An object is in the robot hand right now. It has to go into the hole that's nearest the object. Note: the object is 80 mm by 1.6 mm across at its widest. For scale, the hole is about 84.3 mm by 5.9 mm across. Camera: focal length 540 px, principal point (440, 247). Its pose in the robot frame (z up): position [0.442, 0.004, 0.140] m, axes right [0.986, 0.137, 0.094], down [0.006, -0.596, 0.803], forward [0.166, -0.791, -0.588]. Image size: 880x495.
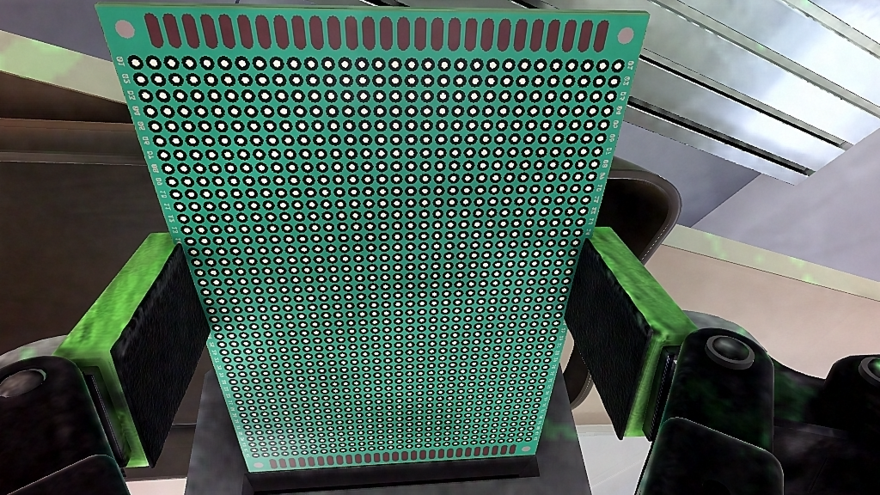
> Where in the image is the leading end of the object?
(395, 460)

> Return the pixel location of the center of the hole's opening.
(397, 475)

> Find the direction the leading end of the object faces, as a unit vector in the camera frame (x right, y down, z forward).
[-0.04, 0.79, 0.61]

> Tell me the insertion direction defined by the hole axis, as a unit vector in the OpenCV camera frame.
[-0.14, 0.60, 0.79]

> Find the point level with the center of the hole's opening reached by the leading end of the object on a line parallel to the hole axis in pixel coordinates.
(394, 465)

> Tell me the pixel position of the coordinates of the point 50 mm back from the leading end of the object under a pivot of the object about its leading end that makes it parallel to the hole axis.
(412, 392)

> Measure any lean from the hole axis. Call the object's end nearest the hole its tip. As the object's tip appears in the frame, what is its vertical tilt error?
Tip tilted down

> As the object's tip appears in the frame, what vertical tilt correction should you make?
Tip tilted up

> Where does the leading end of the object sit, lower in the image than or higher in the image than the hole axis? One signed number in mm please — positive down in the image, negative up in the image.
-2.6

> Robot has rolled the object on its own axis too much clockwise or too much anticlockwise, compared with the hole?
clockwise

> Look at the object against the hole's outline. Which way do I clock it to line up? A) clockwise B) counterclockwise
B

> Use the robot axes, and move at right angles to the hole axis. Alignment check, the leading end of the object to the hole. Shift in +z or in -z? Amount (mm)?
+z, 2.7 mm

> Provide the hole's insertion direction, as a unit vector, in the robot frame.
[0.00, -1.00, 0.00]

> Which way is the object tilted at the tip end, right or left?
Right

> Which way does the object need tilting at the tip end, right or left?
Left

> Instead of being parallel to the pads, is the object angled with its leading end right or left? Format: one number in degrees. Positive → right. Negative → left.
0

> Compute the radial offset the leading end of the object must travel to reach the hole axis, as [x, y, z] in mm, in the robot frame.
[0.7, 0.0, 2.7]
